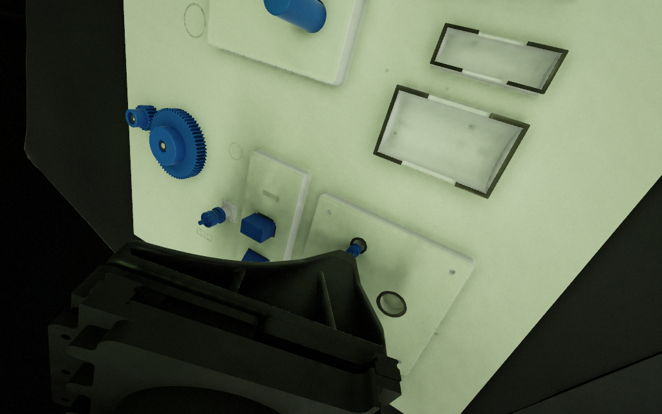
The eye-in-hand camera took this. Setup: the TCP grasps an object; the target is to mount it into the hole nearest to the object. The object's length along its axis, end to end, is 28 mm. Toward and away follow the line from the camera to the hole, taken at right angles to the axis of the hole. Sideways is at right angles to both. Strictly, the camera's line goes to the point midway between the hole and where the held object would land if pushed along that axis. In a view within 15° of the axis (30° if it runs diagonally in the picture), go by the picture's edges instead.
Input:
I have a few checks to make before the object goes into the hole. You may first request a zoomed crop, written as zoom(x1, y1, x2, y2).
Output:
zoom(310, 180, 410, 280)
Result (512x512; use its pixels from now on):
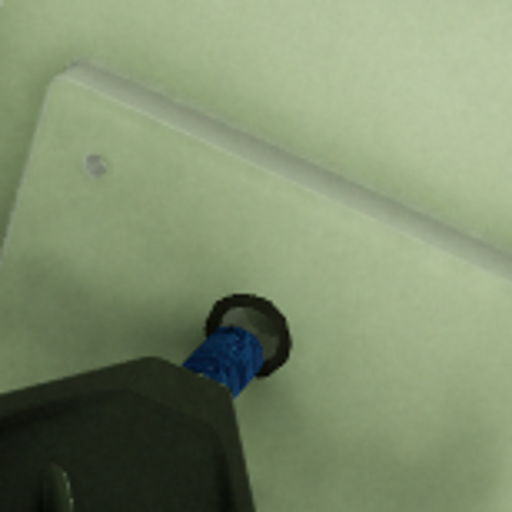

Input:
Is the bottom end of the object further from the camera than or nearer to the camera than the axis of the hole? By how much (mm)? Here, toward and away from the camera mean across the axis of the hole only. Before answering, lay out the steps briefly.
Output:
Leading end at (235, 351), hole at (247, 336)
Gap along the axis ≈ 1.1 mm
Pushed straight in, it lands at (238, 348)
Its miss has a component of 15.9 px further from the camera
Scale that way ≈ 6.02 px/mm
Offset = 15.9 / 6.02 = 2.6 mm
=> Further, 2.6 mm

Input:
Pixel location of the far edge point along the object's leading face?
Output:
(219, 370)

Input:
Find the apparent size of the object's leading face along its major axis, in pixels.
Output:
61 px

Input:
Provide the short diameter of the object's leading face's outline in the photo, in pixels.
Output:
50 px

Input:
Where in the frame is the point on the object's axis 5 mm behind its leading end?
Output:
(222, 366)

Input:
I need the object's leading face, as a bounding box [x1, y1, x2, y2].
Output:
[208, 324, 263, 379]

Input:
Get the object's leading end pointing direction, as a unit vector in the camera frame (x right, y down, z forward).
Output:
[0.45, -0.29, 0.85]

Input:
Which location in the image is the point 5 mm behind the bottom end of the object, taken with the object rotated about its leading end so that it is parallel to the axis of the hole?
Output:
(222, 367)
